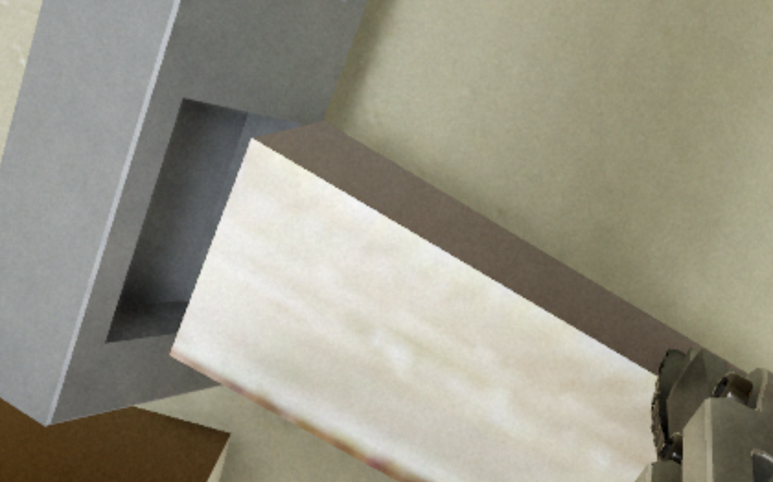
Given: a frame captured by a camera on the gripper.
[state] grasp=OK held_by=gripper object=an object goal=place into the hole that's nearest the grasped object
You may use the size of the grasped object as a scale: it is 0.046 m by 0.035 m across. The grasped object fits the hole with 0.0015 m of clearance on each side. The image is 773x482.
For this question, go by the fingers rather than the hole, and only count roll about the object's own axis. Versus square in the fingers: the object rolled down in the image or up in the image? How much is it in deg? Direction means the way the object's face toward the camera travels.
Up, 1 degree

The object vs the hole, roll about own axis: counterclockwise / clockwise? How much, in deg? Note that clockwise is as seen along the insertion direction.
Counterclockwise, 6 degrees

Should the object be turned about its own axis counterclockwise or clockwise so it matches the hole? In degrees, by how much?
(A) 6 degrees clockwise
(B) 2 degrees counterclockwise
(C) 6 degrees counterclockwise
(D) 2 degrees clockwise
A

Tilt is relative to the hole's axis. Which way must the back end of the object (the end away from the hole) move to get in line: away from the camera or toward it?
Toward it

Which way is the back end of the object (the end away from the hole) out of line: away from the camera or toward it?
Away from the camera

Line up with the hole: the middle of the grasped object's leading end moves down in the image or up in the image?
Down

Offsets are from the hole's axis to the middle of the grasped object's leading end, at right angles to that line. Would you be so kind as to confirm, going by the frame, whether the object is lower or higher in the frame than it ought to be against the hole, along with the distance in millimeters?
Higher, 3.1 mm

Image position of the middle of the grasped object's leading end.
(249, 234)

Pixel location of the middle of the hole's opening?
(208, 227)

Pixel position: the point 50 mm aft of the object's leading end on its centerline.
(468, 360)

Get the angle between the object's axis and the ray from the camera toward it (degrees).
74 degrees

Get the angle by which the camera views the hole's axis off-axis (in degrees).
58 degrees

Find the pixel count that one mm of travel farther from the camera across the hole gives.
2.9

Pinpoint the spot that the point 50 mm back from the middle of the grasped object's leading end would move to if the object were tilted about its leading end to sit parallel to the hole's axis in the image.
(459, 357)

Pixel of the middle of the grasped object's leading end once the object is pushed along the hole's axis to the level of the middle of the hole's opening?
(211, 211)
